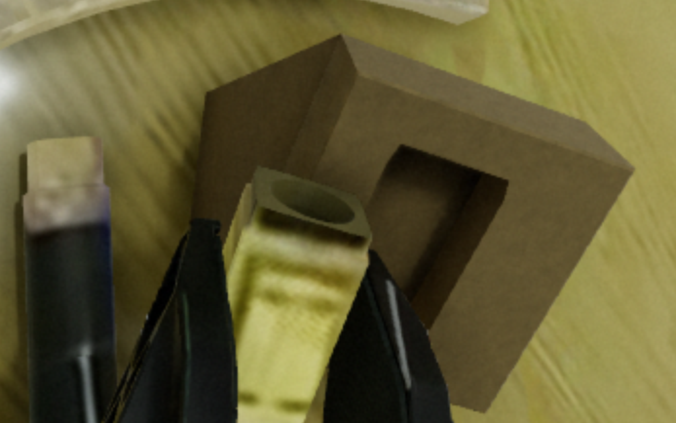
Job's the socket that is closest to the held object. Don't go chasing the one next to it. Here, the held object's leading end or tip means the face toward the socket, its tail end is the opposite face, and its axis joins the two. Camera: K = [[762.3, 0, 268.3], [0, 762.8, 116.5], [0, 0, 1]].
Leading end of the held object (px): (272, 271)
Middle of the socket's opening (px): (408, 254)
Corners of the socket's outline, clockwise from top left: (396, 142), (513, 182), (419, 352), (311, 321)
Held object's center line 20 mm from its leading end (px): (278, 329)
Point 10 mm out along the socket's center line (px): (419, 283)
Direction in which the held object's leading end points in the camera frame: [-0.05, -0.29, 0.96]
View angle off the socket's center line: 34.5°
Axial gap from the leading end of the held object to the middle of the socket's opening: 4.2 mm
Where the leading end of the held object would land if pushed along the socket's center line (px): (271, 259)

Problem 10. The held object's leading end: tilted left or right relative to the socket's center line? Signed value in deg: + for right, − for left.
-2.2

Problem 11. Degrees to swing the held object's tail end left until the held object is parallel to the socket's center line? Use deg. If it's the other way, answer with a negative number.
2.2

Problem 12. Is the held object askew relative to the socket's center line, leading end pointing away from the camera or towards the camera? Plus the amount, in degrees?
Away, 5.1°

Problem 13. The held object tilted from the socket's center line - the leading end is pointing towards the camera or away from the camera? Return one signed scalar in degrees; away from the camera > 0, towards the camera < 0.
5.1

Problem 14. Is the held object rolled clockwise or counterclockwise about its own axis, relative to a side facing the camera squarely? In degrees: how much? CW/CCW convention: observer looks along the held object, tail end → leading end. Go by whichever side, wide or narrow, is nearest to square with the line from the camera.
Clockwise, 24.3°
